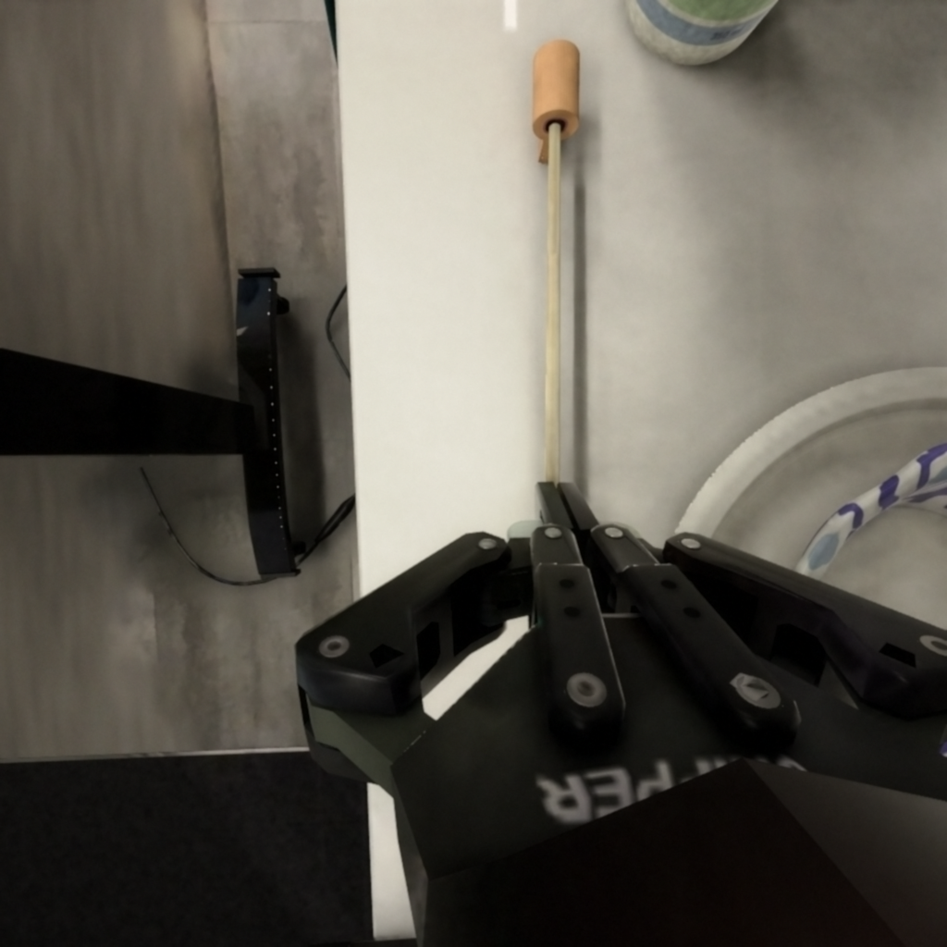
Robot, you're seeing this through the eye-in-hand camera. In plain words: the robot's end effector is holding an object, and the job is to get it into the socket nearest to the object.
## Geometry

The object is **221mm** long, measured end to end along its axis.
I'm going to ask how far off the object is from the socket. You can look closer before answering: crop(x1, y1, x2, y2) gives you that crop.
crop(500, 90, 600, 190)
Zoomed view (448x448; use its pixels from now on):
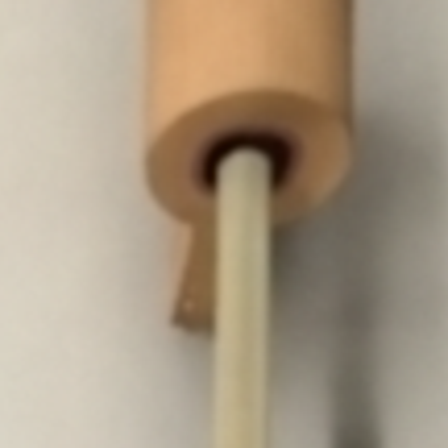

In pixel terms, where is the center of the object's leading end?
(244, 162)

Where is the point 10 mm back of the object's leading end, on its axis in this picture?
(243, 286)

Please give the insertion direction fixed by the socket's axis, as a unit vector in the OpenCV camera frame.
[0.01, -1.00, -0.05]

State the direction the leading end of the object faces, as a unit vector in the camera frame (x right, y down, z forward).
[0.00, -1.00, -0.02]

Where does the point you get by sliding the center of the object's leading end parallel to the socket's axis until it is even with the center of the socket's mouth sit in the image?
(245, 135)

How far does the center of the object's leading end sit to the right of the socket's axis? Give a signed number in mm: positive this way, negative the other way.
-0.2

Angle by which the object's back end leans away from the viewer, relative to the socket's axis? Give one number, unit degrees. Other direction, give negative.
-2

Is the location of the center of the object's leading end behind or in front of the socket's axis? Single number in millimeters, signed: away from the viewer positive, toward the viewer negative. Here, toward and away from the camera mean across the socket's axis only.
-3.4
